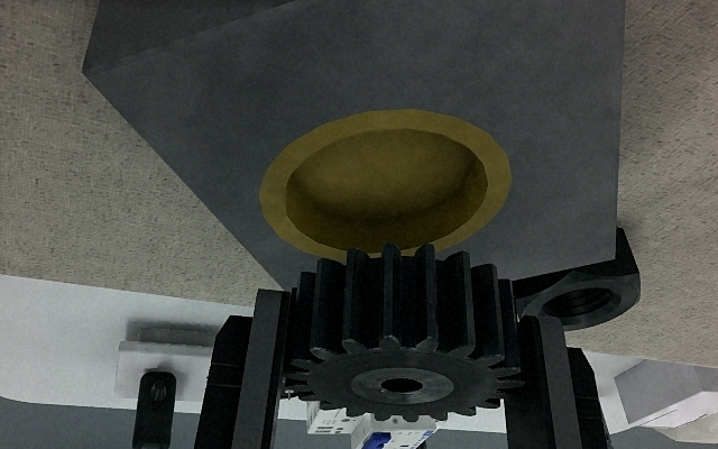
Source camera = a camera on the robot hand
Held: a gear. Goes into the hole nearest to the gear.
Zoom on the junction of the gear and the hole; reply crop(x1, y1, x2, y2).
crop(240, 9, 680, 449)
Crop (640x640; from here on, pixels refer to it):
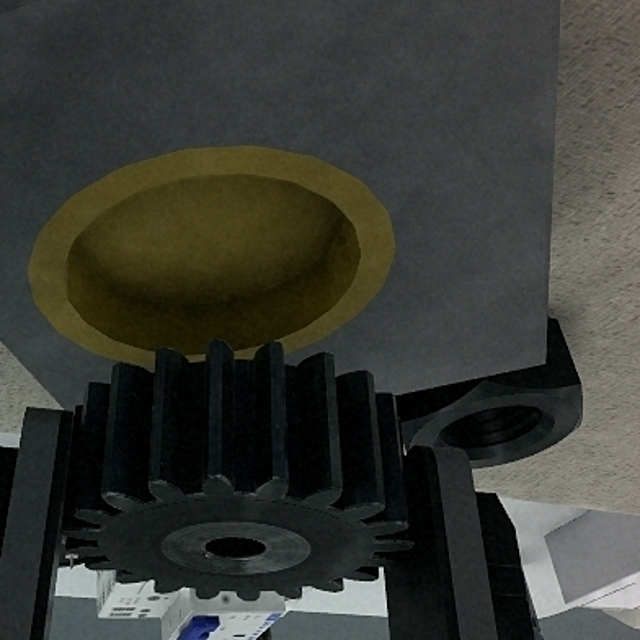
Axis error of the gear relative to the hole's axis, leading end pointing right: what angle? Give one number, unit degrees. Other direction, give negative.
+6
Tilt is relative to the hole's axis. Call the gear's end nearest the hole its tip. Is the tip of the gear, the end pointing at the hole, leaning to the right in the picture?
Yes
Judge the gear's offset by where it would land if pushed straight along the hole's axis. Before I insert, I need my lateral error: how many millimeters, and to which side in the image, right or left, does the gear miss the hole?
0.9 mm, right
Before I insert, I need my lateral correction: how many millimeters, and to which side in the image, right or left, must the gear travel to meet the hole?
0.9 mm, left
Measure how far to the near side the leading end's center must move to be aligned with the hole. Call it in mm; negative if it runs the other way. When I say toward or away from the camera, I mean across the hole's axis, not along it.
+2.2
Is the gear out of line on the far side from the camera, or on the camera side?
On the far side from the camera, 2.2 mm.
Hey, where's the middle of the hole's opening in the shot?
(212, 276)
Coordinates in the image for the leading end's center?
(235, 424)
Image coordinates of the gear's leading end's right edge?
(399, 422)
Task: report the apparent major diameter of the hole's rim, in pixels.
299 px
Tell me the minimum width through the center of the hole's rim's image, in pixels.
178 px
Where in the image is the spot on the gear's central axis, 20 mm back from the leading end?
(235, 548)
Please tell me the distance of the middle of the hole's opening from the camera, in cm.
15.6 cm
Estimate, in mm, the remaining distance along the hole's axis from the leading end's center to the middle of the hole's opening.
27.6 mm
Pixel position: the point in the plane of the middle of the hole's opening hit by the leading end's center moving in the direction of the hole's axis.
(218, 283)
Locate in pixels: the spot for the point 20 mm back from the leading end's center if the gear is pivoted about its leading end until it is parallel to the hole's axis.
(250, 548)
